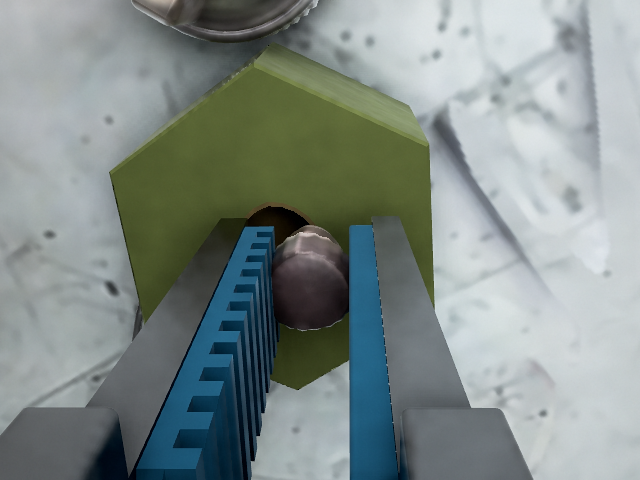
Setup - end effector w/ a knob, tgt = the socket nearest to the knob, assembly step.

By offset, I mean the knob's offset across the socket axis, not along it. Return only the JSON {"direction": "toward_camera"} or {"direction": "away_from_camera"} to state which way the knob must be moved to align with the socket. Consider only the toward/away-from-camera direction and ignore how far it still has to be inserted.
{"direction": "away_from_camera"}
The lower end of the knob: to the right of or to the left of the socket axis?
Right
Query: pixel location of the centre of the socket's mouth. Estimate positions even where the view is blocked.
(277, 245)
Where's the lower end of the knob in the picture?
(312, 248)
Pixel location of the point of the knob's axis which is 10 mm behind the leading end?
(309, 278)
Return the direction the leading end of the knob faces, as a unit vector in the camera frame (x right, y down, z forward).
[0.03, -0.39, 0.92]
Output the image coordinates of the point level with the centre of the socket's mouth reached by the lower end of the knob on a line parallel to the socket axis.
(314, 229)
